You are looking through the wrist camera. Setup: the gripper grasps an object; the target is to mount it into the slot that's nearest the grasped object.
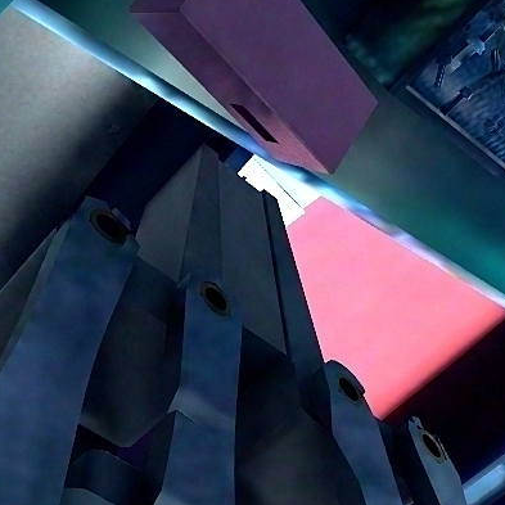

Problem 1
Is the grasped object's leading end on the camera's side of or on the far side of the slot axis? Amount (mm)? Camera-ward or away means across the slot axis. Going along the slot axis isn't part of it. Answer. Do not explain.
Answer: 0.2 mm to the far side
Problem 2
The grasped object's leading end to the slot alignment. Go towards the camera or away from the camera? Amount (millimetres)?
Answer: 0.2 mm towards
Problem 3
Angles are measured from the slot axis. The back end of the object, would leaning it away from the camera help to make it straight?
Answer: No
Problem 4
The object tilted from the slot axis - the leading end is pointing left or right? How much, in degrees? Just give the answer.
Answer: 1° right
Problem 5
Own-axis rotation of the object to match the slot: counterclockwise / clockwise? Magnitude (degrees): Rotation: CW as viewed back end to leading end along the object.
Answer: 27° clockwise
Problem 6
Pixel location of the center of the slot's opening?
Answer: x=254, y=123
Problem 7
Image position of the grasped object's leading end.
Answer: x=228, y=164
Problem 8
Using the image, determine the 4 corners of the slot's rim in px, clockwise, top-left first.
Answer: x=228, y=103, x=243, y=105, x=279, y=143, x=265, y=140
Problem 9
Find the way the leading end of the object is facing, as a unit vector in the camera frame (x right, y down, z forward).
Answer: [0.57, -0.81, 0.13]
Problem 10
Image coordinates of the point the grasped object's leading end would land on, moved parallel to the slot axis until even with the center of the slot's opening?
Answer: x=254, y=124
